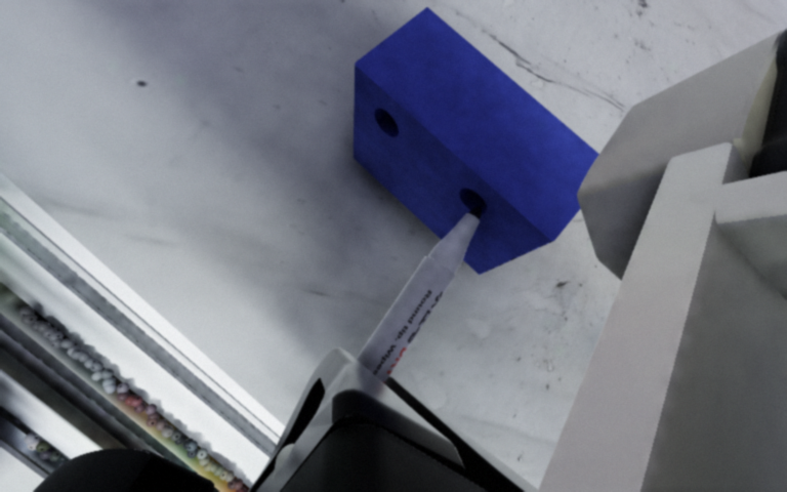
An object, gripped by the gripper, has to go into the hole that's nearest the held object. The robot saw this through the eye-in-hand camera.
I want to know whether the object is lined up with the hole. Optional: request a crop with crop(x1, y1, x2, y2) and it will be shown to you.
crop(370, 130, 540, 300)
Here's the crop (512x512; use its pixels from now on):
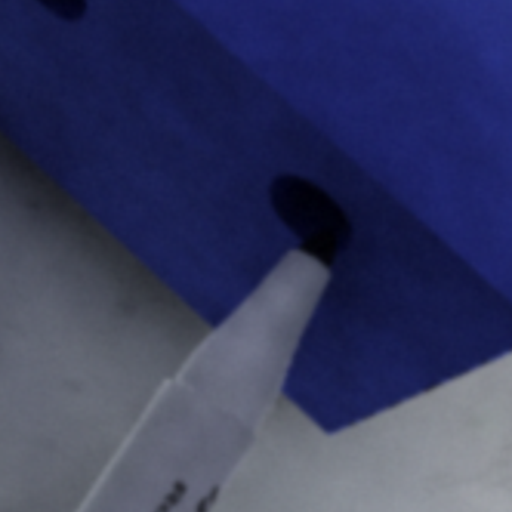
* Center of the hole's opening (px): [309, 214]
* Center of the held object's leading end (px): [332, 230]
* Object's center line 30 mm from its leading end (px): [198, 429]
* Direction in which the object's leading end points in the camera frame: [0.57, -0.82, 0.10]
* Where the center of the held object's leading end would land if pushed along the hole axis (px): [332, 230]
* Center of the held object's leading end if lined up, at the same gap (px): [309, 214]

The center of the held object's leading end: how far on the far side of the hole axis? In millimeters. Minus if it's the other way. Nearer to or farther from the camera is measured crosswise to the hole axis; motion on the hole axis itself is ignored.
-0.9

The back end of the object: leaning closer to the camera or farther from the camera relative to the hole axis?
Farther

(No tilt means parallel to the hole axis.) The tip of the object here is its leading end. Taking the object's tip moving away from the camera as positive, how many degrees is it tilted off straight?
-10°
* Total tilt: 14°
